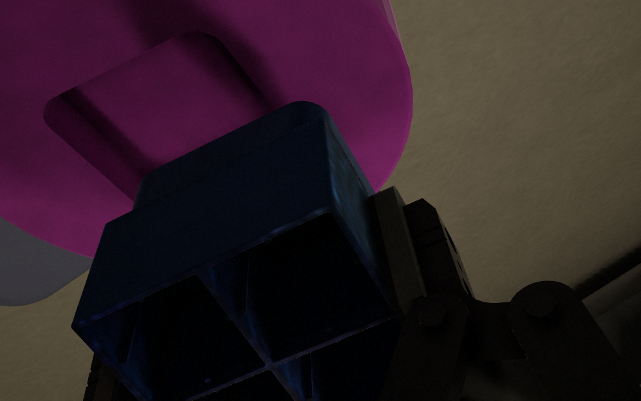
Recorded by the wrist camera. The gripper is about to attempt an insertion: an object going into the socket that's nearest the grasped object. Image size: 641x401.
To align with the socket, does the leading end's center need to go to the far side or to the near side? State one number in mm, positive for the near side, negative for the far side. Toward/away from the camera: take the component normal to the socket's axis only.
3.5
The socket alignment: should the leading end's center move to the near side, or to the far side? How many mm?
3.5 mm to the near side
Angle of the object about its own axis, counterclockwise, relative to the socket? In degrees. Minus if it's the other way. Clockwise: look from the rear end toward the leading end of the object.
-0.7
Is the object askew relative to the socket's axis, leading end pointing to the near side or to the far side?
Far side
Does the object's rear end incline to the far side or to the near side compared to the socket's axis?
Near side
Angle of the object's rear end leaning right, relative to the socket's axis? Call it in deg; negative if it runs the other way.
-3.5
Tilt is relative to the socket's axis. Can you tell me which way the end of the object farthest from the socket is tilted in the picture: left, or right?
Left
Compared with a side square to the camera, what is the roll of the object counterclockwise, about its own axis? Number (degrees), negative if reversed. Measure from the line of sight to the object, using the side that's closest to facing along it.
29.5
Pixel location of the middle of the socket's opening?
[176, 133]
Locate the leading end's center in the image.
[271, 216]
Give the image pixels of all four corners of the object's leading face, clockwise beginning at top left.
[126, 182], [315, 89], [407, 248], [235, 321]
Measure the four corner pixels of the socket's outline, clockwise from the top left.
[29, 109], [205, 21], [310, 155], [154, 220]
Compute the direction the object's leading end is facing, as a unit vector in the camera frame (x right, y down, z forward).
[-0.02, -0.50, 0.87]
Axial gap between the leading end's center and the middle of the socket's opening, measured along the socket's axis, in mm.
29.1 mm
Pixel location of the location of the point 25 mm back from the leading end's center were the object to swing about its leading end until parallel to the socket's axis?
[276, 293]
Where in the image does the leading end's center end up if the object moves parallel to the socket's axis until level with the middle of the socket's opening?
[267, 142]
